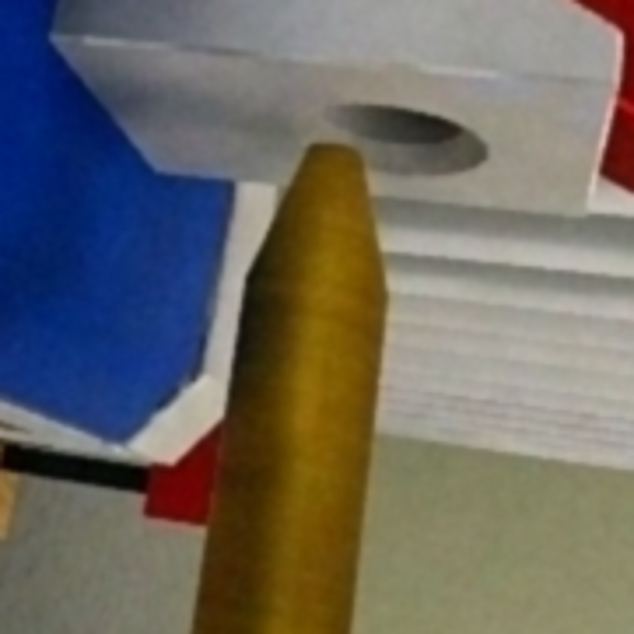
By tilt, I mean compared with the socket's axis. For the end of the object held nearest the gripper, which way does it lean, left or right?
right

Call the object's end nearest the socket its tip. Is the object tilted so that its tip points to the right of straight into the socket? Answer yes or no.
no

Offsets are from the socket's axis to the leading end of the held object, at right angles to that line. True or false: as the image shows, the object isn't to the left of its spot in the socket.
False

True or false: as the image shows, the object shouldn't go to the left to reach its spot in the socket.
True

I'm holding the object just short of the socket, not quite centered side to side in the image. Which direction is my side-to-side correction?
Rightward.
